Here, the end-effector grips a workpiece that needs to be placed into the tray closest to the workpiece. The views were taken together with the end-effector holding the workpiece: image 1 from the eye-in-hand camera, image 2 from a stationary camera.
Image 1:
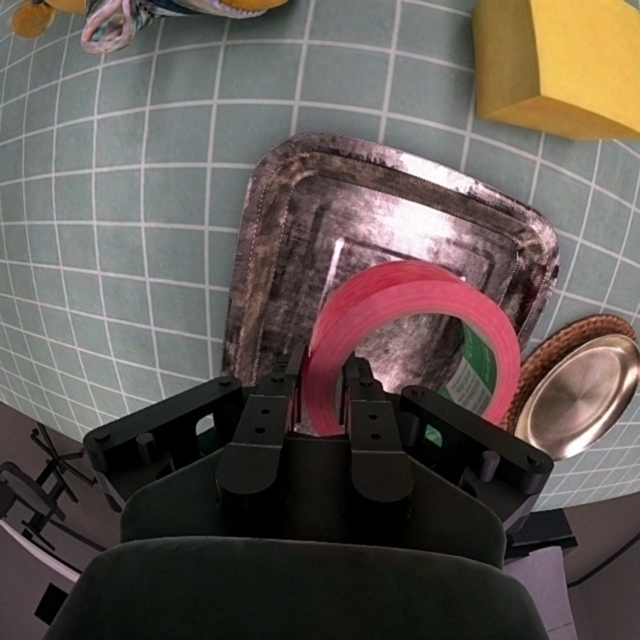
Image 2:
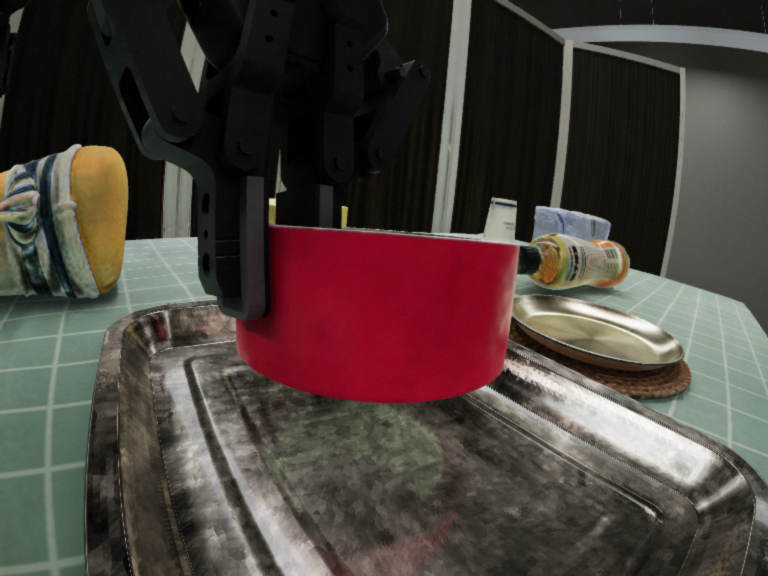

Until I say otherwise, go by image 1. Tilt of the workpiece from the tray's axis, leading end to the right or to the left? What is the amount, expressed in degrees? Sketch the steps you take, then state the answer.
Leading end at (402, 351)
30 mm back along its center line: (413, 379)
If it were straight, that would be at (409, 383)
The difference has a component of 4.5 px to the right
At about 2.07 px/mm, that's 4.5 / 2.07 = 2.2 mm
Its back end leans asin(2.2 / 30) = 4° that way, so its leading end points to the left
=> 4° left

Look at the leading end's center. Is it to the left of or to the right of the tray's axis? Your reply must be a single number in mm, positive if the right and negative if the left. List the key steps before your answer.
Leading end at (402, 351), tray at (368, 374)
Gap along the axis ≈ 10.9 mm
Pushed straight in, it lands at (399, 341)
Its miss has a component of 35.8 px to the right
Scale that way ≈ 1.65 px/mm
Offset = 35.8 / 1.65 = 21.7 mm
=> 21.7

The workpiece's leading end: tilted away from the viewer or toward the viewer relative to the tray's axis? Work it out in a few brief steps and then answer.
Leading end at (402, 351)
30 mm back along its center line: (413, 379)
If it were straight, that would be at (409, 383)
The difference has a component of 3.7 px toward the viewer
At about 1.65 px/mm, that's 3.7 / 1.65 = 2.2 mm
Its back end leans asin(2.2 / 30) = 4° that way, so its leading end points away from the viewer
=> Away

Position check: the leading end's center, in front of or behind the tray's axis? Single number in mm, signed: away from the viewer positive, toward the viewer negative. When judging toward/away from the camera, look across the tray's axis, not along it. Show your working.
Image 1: leading end at (402, 351), tray at (368, 374)
Image 2: leading end at (370, 343), tray at (386, 409)
Let g be the gap along the axis, d the offset away from image 1's camera, and s the offset to the right in image 1
s ≈ 21.7 mm
In image 1 it looks -11.7 mm out along the axis: 0.58 g + 0.81 d - 0.08 s = -11.7
In image 2 it looks 24.5 mm out along the axis: 0.84 g - 0.23 d + 0.5 s = 24.5
Solving: g = 10.8 mm, d = -20.0 mm
=> -20.0

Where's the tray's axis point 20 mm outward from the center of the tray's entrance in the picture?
(369, 395)

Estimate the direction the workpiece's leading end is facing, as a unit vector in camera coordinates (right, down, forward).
[0.04, -0.35, 0.93]

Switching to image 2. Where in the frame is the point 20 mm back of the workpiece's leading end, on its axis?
(373, 292)

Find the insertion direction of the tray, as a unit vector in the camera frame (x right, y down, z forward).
[-0.11, 0.96, 0.26]

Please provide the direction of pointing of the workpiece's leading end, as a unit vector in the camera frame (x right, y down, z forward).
[-0.08, 0.98, 0.16]

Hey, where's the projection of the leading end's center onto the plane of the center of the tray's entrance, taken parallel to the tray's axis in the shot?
(367, 368)
